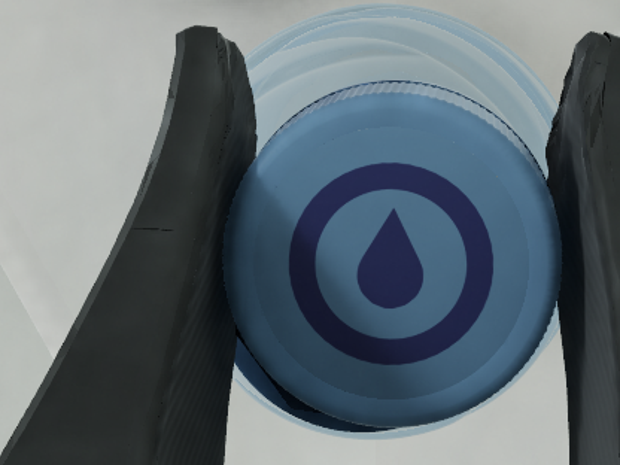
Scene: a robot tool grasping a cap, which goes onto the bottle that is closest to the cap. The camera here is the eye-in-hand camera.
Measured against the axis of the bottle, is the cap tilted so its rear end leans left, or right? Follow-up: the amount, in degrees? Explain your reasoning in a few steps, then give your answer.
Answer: Leading end at [396, 238]
10 mm back along its center line: [392, 257]
If it were straight, that would be at [394, 252]
The difference has a component of 2.1 px left
At about 11.0 px/mm, that's 2.1 / 11.0 = 0.2 mm
Its rear end leans asin(0.2 / 10) = 1° that way, so its leading end points right
Final answer: Left, 1 degree
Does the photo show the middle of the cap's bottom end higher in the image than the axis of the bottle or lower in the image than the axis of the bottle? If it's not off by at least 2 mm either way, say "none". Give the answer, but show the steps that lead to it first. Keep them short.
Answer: Leading end at [396, 238], bottle at [355, 300]
Gap along the axis ≈ 3.3 mm
Pushed straight on, it lands at [397, 234]
Its miss has a component of 66.3 px up in the image
Scale that way ≈ 9.91 px/mm
Offset = 66.3 / 9.91 = 6.7 mm
Final answer: Higher
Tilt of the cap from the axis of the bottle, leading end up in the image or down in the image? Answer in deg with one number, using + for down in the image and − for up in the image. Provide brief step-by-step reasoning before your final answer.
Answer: Leading end at [396, 238]
10 mm back along its center line: [392, 257]
If it were straight, that would be at [394, 252]
The difference has a component of 5.1 px down in the image
At about 10.95 px/mm, that's 5.1 / 10.95 = 0.5 mm
Its rear end leans asin(0.5 / 10) = 3° that way, so its leading end points up in the image
Final answer: -3
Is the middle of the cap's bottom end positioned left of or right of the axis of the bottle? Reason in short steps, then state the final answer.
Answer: Leading end at [396, 238], bottle at [355, 300]
Gap along the axis ≈ 3.3 mm
Pushed straight on, it lands at [397, 234]
Its miss has a component of 41.6 px right
Scale that way ≈ 9.96 px/mm
Offset = 41.6 / 9.96 = 4.2 mm
Final answer: Right
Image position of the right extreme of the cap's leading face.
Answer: [557, 239]
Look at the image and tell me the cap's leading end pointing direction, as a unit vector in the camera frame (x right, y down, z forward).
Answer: [0.04, -0.09, 1.00]
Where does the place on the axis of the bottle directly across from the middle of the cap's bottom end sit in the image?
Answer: [354, 306]
